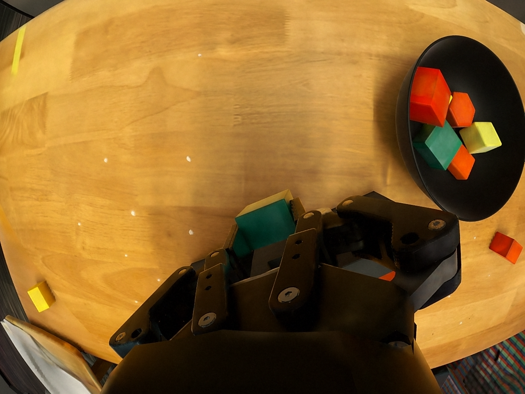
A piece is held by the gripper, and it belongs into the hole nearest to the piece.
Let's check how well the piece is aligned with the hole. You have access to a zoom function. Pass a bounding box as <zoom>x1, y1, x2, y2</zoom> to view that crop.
<zoom>250, 170, 380, 300</zoom>
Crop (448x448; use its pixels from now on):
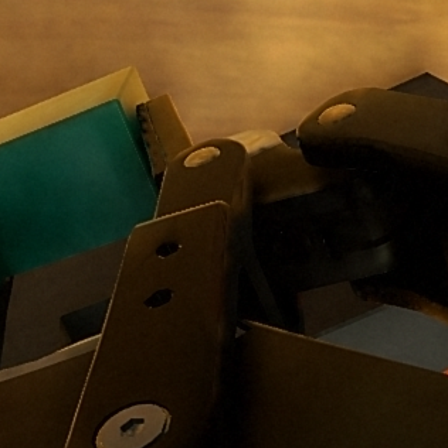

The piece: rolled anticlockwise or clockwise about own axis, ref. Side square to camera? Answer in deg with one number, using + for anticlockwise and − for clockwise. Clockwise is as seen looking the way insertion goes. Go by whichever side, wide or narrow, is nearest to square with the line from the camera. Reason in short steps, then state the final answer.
Across its leading end, its midline runs from (16, 249) to (175, 192)
Square to the camera, that would run from (13, 258) to (173, 185)
So it's rolled about 17° clockwise
Answer: -17

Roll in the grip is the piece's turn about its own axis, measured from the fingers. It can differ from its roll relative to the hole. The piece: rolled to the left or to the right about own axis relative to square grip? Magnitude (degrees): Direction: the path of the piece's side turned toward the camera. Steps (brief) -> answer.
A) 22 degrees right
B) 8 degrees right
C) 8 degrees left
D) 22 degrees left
Across its leading end, its midline runs from (16, 249) to (175, 192)
Square in the fingers, that would run from (14, 253) to (175, 189)
So it's rolled about 8° to the left
Answer: C

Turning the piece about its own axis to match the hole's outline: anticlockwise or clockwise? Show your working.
Across its leading end, its midline runs from (16, 249) to (175, 192)
Matched to the hole, that would run from (14, 254) to (175, 188)
So it's rolled about 8° clockwise
Answer: anticlockwise

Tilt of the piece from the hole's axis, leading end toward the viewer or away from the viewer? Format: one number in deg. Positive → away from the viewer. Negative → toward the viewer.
-3

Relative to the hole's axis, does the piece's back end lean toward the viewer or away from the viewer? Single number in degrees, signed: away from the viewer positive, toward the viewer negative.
3

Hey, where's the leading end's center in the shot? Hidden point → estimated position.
(94, 222)

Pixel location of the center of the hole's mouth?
(138, 322)

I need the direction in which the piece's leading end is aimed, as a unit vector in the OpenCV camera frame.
[0.41, 0.90, 0.12]

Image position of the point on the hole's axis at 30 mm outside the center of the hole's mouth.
(81, 195)

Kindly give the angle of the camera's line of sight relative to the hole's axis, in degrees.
64

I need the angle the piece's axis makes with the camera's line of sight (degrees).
74

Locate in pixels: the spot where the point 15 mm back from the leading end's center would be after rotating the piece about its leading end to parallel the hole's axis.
(63, 154)

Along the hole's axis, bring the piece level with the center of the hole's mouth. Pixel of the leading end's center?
(139, 324)

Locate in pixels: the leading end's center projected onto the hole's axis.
(93, 221)
